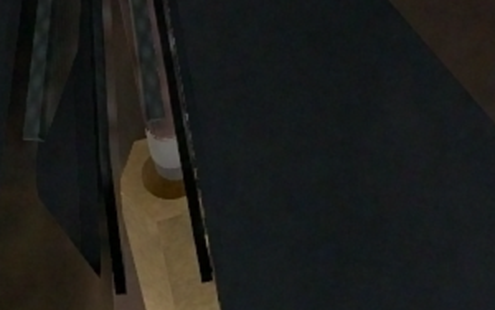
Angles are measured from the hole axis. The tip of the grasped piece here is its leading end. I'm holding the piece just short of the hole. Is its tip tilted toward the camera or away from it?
Away from the camera.

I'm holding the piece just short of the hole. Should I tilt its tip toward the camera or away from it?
Toward the camera.

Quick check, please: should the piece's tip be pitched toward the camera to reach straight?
Yes

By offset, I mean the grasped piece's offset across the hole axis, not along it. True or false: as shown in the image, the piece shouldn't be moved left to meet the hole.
False
